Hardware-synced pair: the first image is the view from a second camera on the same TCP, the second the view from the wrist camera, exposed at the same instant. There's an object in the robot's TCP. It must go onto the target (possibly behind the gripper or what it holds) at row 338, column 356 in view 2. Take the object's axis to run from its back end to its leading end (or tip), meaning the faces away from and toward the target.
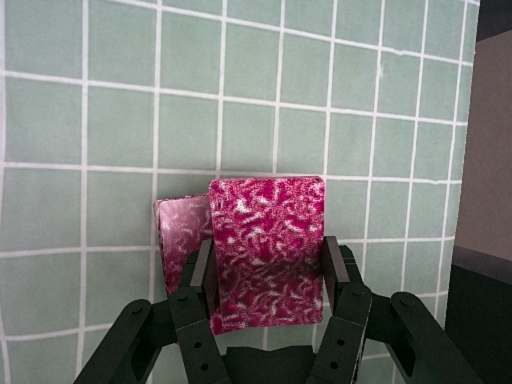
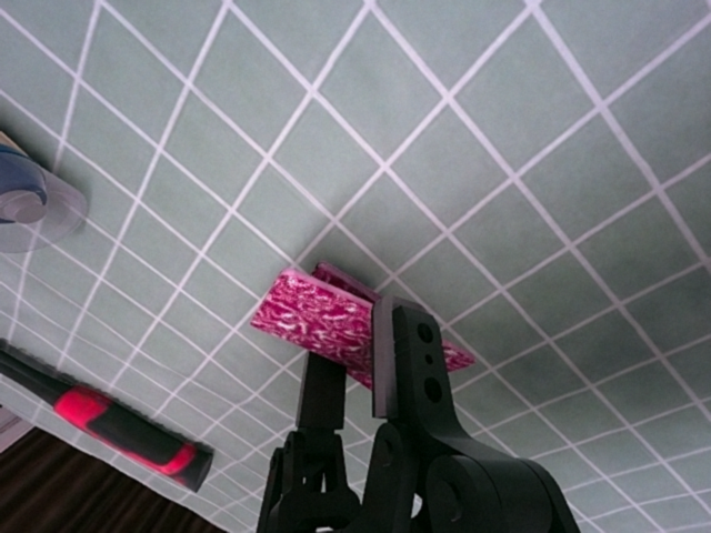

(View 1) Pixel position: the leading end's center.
(268, 254)
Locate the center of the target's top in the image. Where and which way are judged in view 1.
(215, 266)
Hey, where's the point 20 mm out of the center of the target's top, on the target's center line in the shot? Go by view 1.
(222, 277)
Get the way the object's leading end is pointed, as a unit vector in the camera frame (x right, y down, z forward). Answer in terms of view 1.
[0.04, -0.30, 0.95]
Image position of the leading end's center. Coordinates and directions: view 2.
(356, 336)
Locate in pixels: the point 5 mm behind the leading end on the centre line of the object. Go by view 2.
(354, 347)
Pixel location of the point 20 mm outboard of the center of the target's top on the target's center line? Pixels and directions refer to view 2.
(351, 362)
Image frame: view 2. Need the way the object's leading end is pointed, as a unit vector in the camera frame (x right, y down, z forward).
[0.19, -0.73, 0.65]
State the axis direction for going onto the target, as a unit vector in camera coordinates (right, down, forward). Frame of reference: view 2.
[0.14, -0.41, 0.90]
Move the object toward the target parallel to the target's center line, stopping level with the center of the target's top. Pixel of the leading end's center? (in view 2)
(363, 301)
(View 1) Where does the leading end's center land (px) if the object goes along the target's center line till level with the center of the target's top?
(252, 241)
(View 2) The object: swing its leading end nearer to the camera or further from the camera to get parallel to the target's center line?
Further
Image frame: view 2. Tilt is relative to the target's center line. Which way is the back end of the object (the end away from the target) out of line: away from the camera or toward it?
Away from the camera
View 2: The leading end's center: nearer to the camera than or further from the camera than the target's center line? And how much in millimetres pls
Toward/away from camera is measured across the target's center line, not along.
Nearer, 28 mm
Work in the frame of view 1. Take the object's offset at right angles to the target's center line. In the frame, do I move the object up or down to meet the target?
down
